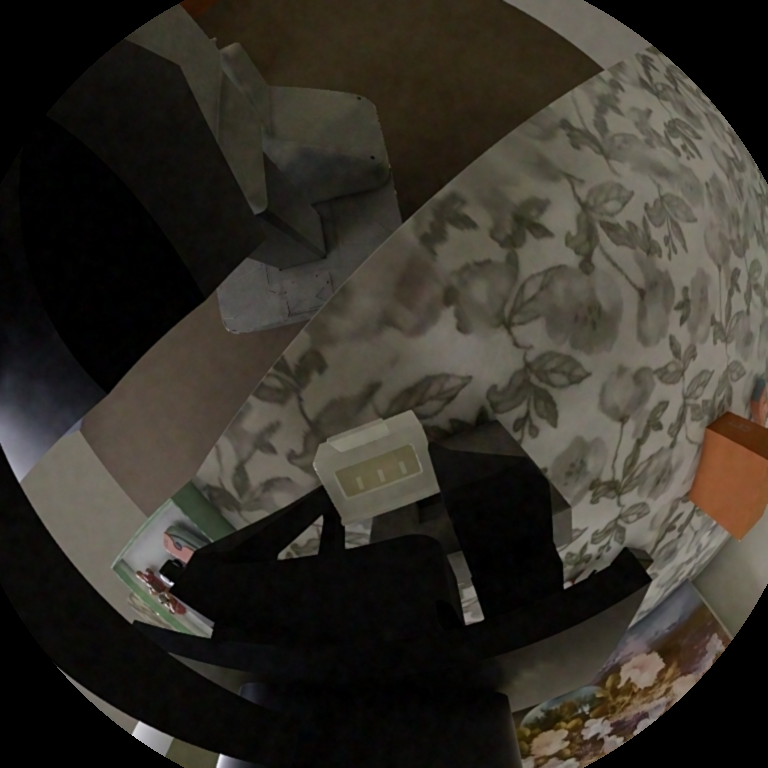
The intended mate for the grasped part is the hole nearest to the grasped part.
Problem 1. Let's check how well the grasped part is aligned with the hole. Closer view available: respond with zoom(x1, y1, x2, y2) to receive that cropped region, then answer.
zoom(250, 350, 600, 700)
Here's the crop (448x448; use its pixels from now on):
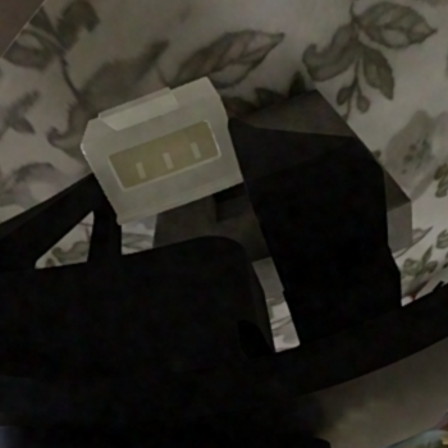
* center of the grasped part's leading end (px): (180, 187)
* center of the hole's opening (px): (270, 181)
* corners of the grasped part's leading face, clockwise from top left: (121, 191), (234, 150), (249, 179), (118, 226)
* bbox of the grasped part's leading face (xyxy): [118, 150, 249, 226]
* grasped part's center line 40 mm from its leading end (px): (138, 92)
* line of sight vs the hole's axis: 54°
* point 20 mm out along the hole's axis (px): (257, 139)
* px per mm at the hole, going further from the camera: 1.5
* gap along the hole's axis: 13 mm
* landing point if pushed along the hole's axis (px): (191, 212)
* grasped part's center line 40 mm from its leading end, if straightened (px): (137, 93)
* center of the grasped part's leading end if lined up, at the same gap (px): (262, 155)
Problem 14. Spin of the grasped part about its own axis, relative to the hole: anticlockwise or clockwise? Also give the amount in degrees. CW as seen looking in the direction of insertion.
anticlockwise, 8°
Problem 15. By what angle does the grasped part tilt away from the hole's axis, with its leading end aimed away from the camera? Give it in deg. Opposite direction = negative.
0
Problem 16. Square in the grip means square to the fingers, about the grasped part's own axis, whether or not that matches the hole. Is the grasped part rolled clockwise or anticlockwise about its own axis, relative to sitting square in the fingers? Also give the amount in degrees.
anticlockwise, 8°
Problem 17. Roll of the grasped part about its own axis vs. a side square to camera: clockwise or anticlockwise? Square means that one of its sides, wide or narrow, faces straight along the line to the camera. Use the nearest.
clockwise
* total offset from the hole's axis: 32 mm
